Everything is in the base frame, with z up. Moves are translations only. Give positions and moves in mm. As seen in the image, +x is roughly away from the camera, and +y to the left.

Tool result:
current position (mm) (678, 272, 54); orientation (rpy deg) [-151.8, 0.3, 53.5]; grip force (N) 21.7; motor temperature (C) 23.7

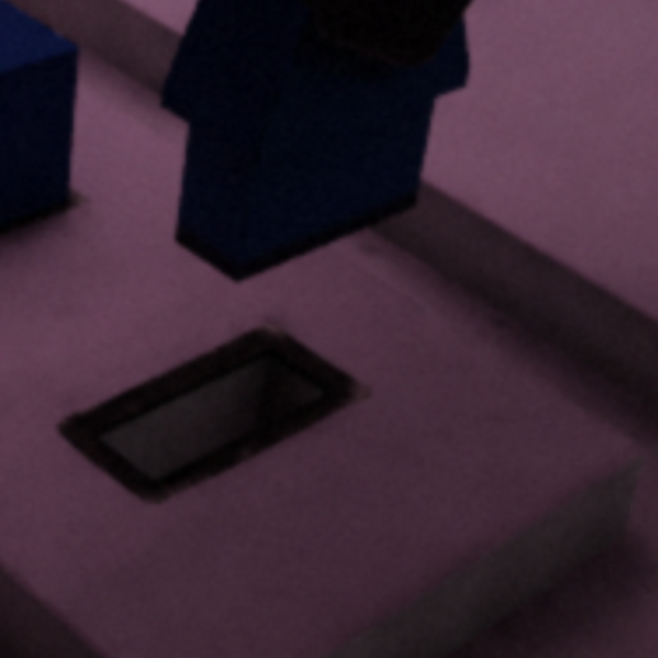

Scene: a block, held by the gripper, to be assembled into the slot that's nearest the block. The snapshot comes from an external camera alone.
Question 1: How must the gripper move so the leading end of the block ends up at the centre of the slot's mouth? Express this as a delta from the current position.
(5, 5, -22)

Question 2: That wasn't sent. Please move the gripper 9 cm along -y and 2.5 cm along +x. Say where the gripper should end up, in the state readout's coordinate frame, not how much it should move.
(703, 182, 54)
